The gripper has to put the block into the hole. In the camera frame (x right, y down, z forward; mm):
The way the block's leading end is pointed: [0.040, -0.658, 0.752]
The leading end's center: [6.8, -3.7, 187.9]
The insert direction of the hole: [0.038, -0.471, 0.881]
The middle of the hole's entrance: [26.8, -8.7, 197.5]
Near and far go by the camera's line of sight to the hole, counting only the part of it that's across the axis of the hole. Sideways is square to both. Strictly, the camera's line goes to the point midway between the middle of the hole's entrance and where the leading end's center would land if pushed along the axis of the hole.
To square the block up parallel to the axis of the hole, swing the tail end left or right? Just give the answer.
right
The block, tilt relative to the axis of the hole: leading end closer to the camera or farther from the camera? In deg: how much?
13.0° closer
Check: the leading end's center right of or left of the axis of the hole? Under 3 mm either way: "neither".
left
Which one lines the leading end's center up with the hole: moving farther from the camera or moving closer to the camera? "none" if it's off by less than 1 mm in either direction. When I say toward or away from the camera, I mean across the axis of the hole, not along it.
farther
